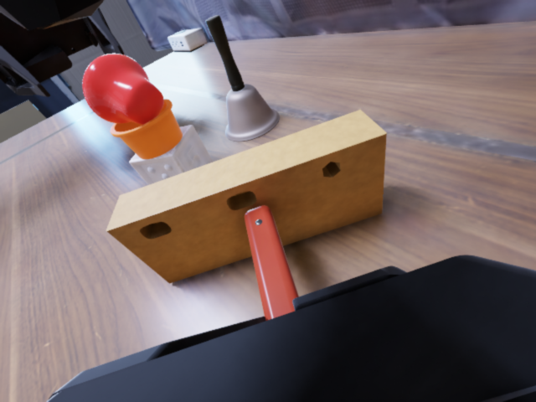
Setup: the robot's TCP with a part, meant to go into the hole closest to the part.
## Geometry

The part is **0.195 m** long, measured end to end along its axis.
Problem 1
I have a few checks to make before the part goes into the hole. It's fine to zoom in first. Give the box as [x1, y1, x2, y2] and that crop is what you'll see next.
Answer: [210, 140, 370, 300]
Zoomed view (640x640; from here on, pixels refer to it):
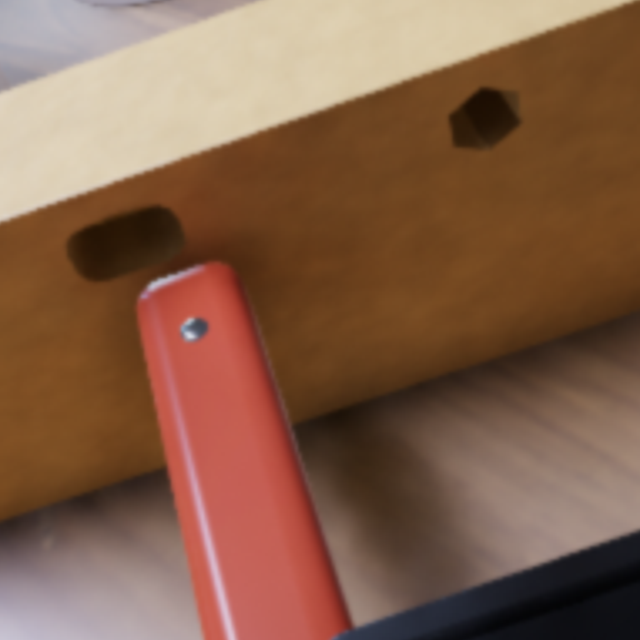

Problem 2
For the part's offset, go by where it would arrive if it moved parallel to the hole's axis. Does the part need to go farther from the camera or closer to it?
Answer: Closer to the camera, by 8 mm.

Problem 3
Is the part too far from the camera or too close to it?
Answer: Too far from the camera, by 8 mm.

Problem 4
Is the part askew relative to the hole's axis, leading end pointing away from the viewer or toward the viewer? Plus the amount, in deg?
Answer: 2.1 deg toward

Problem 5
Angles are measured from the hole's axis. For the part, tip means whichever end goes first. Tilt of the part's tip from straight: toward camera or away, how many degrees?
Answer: Toward, 2.1°
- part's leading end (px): [187, 284]
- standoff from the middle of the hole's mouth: 3 mm
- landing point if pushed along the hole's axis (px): [185, 272]
